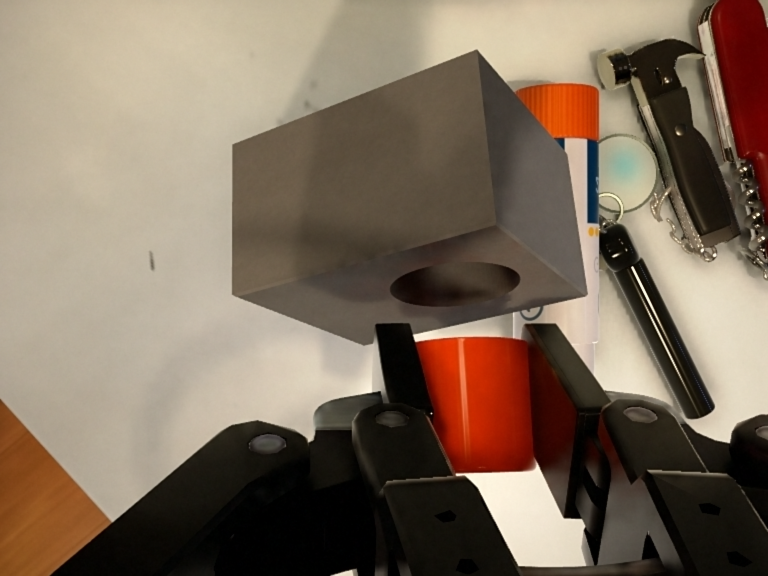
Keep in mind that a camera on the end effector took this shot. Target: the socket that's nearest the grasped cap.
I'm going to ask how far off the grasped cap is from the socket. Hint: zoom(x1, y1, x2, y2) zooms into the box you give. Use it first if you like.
zoom(240, 150, 600, 510)
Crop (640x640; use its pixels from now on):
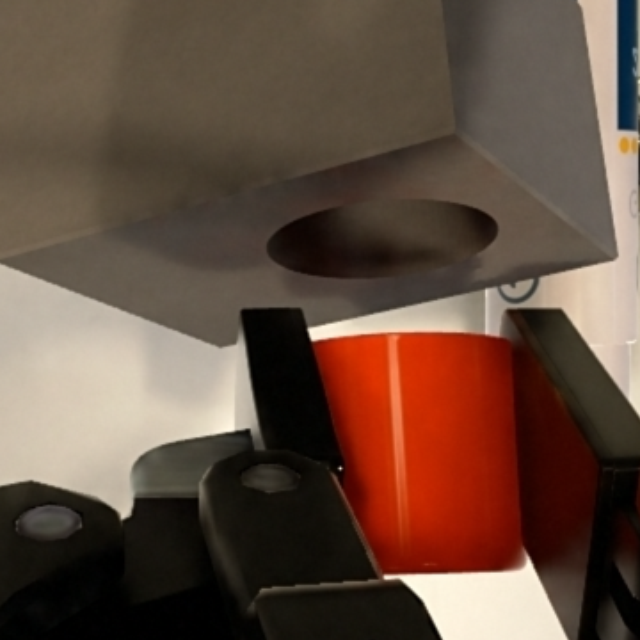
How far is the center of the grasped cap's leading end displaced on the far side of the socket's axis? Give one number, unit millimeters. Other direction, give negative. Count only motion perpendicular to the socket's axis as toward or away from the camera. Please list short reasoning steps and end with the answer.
Leading end at (396, 349), socket at (381, 241)
Gap along the axis ≈ 14.8 mm
Pushed straight in, it lands at (385, 229)
Its miss has a component of 12.2 px to the near side
Scale that way ≈ 2.81 px/mm
Offset = 12.2 / 2.81 = 4.3 mm
=> -4.3
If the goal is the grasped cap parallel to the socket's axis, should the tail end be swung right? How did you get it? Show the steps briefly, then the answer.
Leading end at (396, 349)
20 mm back along its center line: (404, 526)
If it were straight, that would be at (412, 524)
The difference has a component of 8.1 px left
At about 9.02 px/mm, that's 8.1 / 9.02 = 0.9 mm
Its tail end leans asin(0.9 / 20) = 3° that way, so its leading end points right
=> Yes
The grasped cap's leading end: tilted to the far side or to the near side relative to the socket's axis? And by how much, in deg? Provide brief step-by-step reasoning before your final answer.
If it were straight, the grasped cap would be seen about 75° from end-on
It's seen about 82° from end-on
Its tail end leans 82 - 75 = 7° to the far side, so its leading end points to the near side
=> 7° to the near side
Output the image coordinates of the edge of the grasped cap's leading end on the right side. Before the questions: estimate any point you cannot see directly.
(515, 344)
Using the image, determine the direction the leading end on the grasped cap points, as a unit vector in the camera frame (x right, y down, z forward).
[-0.03, -0.98, 0.21]
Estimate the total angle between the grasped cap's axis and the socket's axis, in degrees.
8
